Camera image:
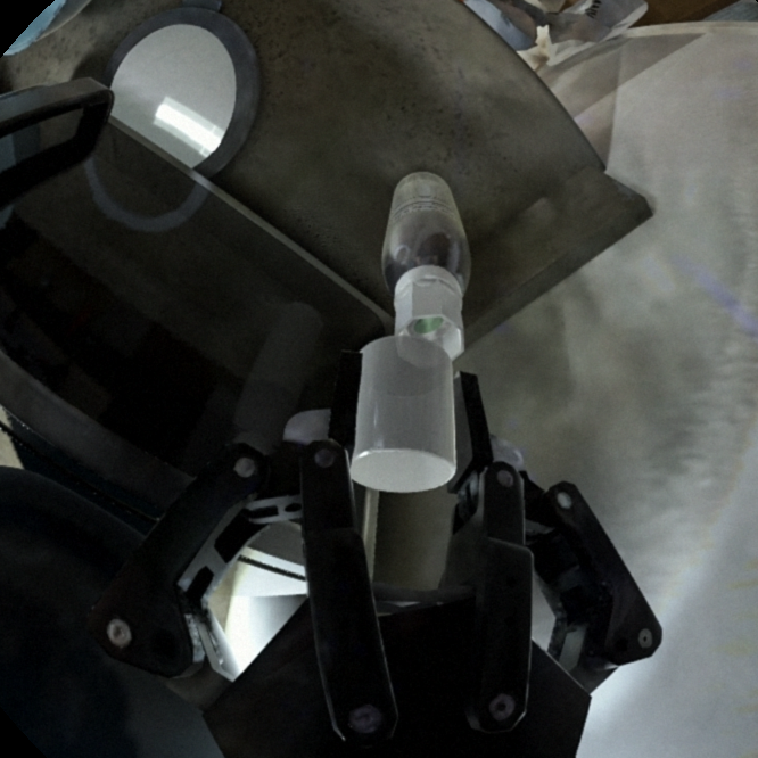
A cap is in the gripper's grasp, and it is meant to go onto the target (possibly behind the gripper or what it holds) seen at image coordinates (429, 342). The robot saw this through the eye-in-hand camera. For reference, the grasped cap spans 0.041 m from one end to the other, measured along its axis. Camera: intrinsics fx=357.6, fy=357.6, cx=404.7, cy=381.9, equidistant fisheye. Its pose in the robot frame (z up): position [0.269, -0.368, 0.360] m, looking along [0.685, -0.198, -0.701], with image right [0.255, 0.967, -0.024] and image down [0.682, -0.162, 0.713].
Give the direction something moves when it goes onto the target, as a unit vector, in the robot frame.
[0.00, 0.00, -1.00]

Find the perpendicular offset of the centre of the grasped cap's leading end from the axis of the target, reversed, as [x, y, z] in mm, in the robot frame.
[5.5, 9.3, 0.0]

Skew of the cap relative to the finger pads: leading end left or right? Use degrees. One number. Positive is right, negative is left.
0

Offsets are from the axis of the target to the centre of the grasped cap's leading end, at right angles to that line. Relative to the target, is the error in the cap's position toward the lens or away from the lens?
Toward the lens

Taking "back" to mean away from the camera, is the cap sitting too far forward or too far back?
too far forward

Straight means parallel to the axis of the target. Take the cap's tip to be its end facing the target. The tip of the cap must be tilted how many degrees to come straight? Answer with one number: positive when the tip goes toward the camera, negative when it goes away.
-7°

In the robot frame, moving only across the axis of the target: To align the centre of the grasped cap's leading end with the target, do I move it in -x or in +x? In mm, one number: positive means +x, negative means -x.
5.5

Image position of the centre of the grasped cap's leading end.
(403, 369)

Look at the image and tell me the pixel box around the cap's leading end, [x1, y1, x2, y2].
[354, 335, 452, 398]

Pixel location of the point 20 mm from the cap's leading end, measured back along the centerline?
(402, 416)

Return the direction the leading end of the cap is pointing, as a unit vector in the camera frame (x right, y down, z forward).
[0.02, -0.79, 0.61]

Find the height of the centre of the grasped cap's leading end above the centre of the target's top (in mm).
19.5 mm

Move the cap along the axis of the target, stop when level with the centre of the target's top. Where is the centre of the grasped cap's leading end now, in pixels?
(404, 336)

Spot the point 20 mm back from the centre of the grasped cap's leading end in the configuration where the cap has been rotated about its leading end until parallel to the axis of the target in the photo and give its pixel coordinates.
(401, 412)
